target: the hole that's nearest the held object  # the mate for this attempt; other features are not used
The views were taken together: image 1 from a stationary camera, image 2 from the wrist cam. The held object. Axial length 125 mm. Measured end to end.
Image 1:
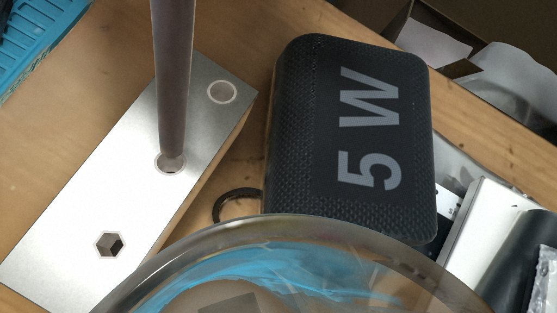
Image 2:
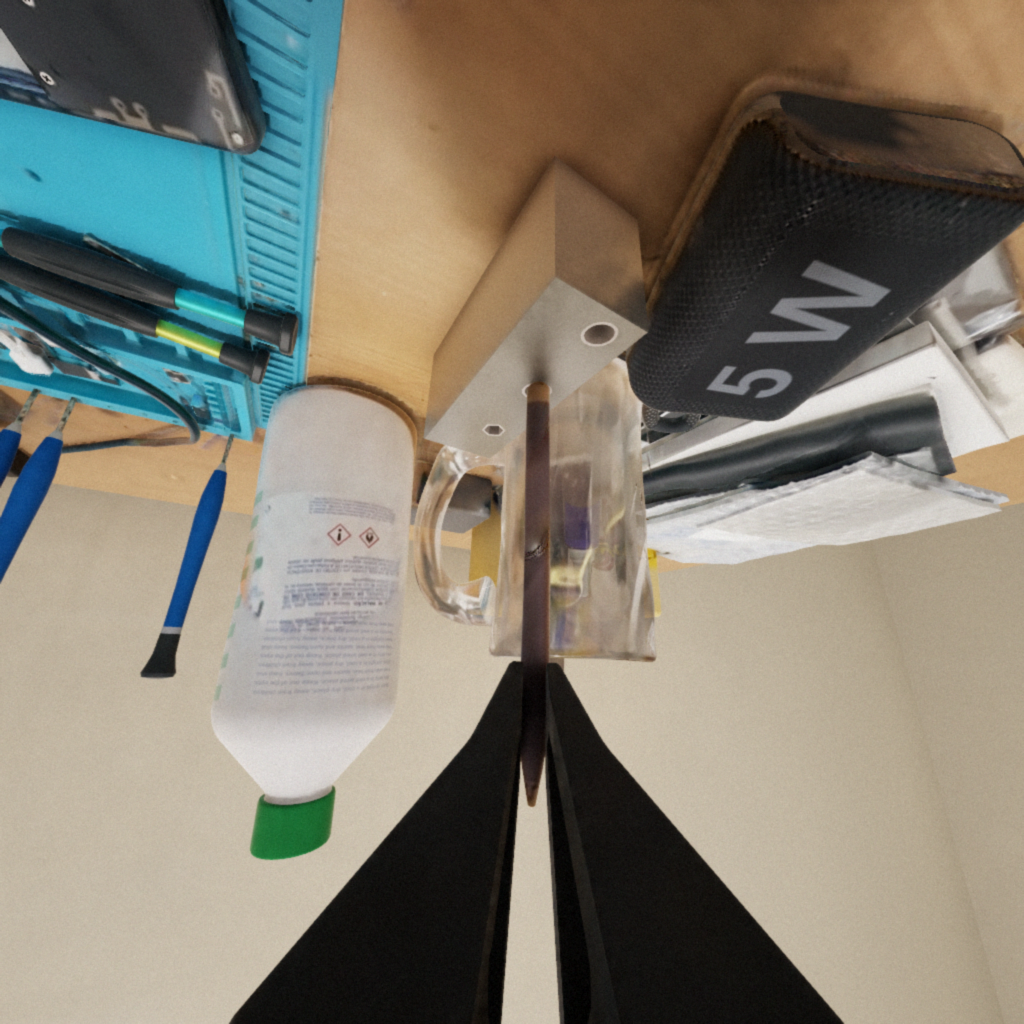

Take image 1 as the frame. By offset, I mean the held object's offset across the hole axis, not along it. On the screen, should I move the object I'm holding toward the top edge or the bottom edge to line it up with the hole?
bottom
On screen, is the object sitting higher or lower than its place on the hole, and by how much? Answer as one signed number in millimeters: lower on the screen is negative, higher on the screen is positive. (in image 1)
+4.3 mm
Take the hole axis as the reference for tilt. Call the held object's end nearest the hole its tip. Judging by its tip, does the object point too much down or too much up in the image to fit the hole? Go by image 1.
down
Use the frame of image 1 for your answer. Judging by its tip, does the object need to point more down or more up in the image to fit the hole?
up
